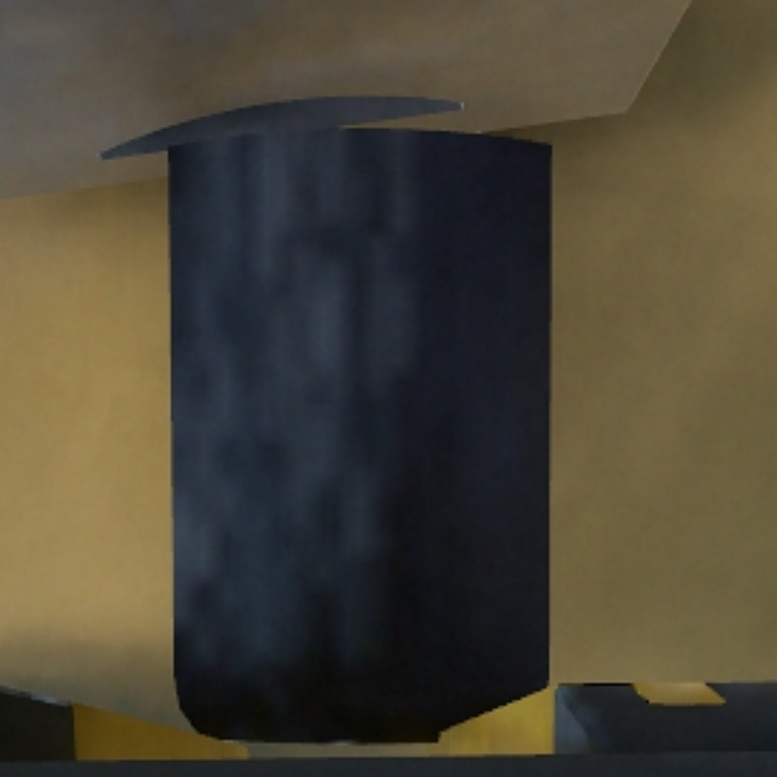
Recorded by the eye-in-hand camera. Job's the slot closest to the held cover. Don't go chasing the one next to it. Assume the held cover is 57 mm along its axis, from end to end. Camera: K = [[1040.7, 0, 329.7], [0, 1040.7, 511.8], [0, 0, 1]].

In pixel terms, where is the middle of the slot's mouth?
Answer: x=279, y=119
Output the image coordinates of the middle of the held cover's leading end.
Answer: x=360, y=138
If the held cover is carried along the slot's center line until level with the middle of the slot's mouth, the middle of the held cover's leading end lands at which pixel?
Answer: x=352, y=81
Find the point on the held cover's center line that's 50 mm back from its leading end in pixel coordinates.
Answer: x=359, y=671
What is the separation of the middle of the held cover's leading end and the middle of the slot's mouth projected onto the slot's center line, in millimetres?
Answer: 5.6 mm
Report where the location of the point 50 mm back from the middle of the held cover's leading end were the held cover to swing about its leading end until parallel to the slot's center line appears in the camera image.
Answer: x=439, y=675
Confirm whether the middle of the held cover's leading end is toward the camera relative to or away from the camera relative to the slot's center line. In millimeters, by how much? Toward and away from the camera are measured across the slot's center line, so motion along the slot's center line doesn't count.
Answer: Toward, 5.2 mm
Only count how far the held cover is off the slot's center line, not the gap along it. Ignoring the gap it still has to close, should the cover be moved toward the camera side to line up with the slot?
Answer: No
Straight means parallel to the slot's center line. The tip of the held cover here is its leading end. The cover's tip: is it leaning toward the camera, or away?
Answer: toward
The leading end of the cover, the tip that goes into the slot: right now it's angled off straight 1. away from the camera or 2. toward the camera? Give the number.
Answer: 2
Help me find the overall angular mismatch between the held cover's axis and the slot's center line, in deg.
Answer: 11 degrees
